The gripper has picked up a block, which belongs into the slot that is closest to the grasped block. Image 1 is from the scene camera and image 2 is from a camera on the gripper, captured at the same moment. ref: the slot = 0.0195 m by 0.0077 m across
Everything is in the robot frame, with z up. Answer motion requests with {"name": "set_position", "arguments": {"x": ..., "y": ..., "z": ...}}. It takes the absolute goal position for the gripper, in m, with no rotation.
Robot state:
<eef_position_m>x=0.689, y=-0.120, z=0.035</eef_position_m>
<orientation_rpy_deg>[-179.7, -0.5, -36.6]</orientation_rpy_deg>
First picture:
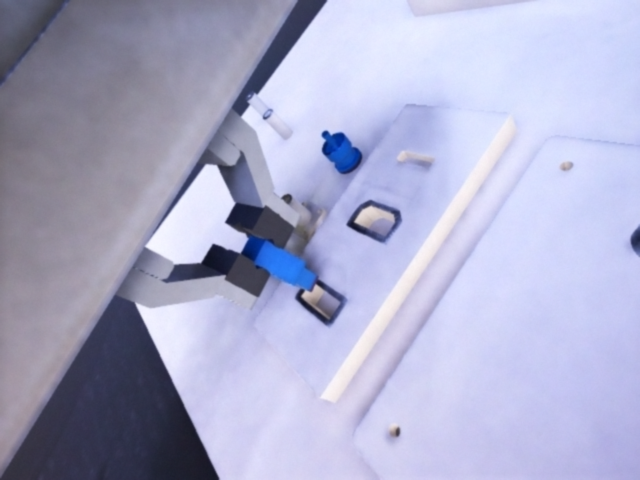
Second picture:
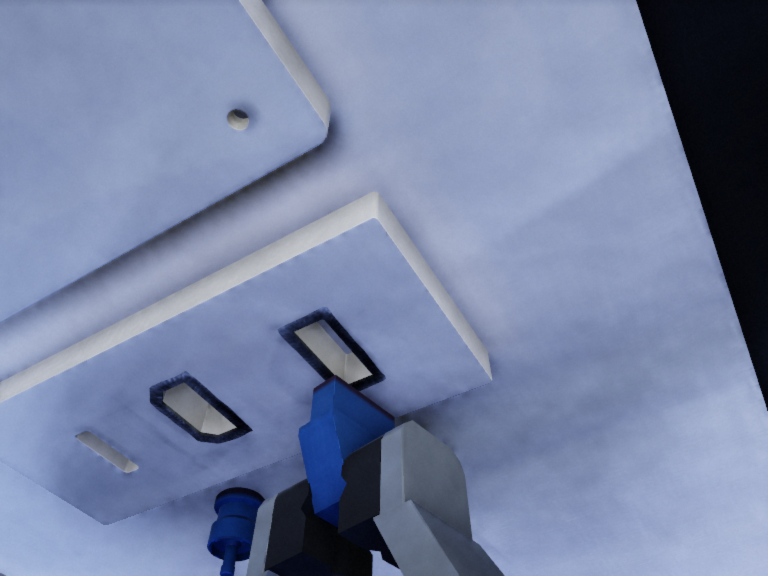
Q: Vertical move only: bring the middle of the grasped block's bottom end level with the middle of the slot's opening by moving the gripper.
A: {"name": "set_position", "arguments": {"x": 0.689, "y": -0.120, "z": 0.031}}
